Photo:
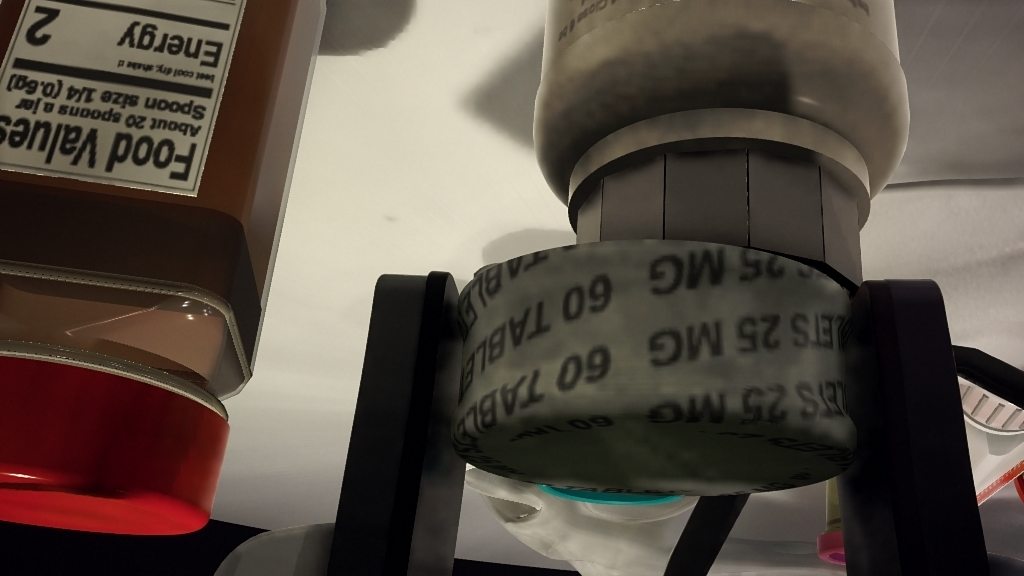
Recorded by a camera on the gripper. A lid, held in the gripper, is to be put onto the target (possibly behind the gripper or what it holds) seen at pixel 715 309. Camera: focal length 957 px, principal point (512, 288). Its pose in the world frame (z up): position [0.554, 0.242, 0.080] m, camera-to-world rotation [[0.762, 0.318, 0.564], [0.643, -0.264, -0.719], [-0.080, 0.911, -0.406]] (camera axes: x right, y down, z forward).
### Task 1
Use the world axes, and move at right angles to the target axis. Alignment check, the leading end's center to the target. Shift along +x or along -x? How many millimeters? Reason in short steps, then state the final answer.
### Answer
Move right ≈ 7.2 mm, along [0.65, 0.76, 0.00]
Move to the far side ≈ 15.3 mm, along [0.76, -0.65, 0.00]
x: 7.2 × 0.65 + 15.3 × 0.76 = 16.3 mm
Answer: 16.3 mm +x
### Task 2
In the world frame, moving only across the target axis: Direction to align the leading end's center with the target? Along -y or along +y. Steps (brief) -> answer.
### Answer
Move right ≈ 7.2 mm, along [0.65, 0.76, 0.00]
Move to the far side ≈ 15.3 mm, along [0.76, -0.65, 0.00]
y: 7.2 × 0.76 + 15.3 × -0.65 = -4.5 mm
Answer: -y
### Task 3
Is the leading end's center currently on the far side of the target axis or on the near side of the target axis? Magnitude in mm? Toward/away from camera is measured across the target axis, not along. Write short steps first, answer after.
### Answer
Leading end at (648, 318), target at (715, 309)
Gap along the axis ≈ 7.7 mm
Pushed straight on, it lands at (650, 252)
Its miss has a component of 56.7 px to the near side
Scale that way ≈ 3.72 px/mm
Offset = 56.7 / 3.72 = 15.2 mm
Answer: 15.2 mm to the near side
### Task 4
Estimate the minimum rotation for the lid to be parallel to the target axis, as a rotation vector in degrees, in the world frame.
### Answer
[-1, -3, 0]
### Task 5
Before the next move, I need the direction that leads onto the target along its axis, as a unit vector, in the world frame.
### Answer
[0.00, 0.00, -1.00]
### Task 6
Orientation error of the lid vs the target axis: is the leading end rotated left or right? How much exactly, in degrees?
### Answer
1 degree left
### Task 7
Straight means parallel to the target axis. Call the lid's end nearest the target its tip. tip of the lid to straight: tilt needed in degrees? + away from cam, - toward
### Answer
+3°
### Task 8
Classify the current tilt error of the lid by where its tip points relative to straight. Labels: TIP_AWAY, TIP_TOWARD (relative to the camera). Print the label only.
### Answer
TIP_TOWARD
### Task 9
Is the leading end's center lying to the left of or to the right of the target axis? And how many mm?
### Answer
7.2 mm left
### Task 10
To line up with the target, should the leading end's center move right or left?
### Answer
right
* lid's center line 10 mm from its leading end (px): (647, 413)
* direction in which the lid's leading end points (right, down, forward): [0.06, -0.93, 0.36]
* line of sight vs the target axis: 67 degrees
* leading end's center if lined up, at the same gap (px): (715, 370)
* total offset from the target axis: 16.9 mm
